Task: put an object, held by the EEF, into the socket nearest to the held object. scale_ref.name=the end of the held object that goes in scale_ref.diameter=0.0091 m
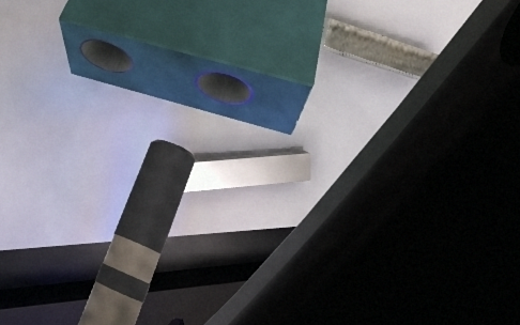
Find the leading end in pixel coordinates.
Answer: [174, 148]
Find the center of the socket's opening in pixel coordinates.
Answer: [223, 88]
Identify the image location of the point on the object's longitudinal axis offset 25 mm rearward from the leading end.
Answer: [121, 284]
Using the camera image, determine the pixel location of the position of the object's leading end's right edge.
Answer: [196, 157]
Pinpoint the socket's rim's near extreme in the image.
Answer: [228, 74]
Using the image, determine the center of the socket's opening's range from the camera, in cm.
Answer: 11.7 cm
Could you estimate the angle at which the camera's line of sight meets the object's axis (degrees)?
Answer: 78°
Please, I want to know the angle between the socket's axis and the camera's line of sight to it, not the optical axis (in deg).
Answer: 60°
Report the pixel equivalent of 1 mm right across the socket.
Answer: 5.0
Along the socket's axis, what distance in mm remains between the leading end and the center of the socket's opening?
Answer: 15 mm
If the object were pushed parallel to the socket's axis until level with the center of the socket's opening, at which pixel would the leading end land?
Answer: [194, 83]
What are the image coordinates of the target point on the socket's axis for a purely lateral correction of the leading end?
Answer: [205, 154]
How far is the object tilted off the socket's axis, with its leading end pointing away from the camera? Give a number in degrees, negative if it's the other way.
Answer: -11
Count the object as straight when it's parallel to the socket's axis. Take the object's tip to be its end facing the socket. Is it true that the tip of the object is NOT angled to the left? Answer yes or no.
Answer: yes
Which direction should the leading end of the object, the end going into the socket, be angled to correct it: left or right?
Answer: left
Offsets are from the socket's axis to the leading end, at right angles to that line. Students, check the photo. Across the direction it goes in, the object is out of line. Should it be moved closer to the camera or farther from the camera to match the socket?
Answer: Closer
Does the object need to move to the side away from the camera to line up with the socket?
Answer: No
